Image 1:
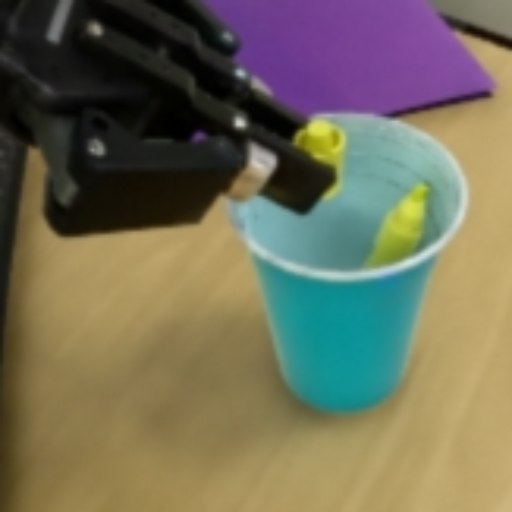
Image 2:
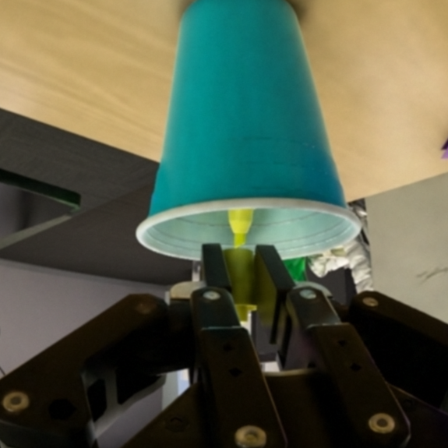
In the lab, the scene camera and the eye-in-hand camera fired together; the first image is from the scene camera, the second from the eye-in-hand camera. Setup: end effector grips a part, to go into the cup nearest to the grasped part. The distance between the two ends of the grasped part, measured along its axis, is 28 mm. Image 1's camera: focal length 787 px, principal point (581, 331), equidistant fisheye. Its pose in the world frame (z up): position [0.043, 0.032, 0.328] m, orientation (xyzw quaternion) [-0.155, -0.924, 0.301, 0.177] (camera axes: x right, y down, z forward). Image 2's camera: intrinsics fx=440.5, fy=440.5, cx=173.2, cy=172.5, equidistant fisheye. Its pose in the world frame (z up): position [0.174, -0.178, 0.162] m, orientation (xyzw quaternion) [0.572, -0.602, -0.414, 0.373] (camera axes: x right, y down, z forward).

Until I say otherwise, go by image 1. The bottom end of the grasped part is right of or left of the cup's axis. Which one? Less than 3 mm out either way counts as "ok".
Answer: left
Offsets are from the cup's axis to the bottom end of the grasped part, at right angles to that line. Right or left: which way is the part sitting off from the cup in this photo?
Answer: left
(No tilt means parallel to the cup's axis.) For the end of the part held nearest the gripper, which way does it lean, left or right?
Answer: left
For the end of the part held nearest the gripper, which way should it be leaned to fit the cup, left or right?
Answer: right
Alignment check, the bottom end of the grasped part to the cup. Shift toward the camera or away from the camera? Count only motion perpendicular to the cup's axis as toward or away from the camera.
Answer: away
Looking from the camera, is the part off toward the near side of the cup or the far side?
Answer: Near side
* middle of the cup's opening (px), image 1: (346, 184)
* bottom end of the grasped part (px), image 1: (322, 185)
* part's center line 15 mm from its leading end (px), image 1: (320, 155)
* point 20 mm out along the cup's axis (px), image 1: (348, 144)
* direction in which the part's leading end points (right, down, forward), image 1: [-0.18, 0.61, 0.77]
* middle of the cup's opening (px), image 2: (249, 241)
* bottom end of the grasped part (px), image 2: (235, 253)
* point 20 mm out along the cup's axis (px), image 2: (250, 287)
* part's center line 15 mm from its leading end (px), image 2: (236, 290)
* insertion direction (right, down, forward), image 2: [0.02, -0.93, 0.38]
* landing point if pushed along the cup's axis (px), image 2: (234, 235)
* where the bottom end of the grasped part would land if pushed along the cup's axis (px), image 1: (322, 200)
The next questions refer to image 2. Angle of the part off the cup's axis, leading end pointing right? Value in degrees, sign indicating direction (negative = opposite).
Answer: -1
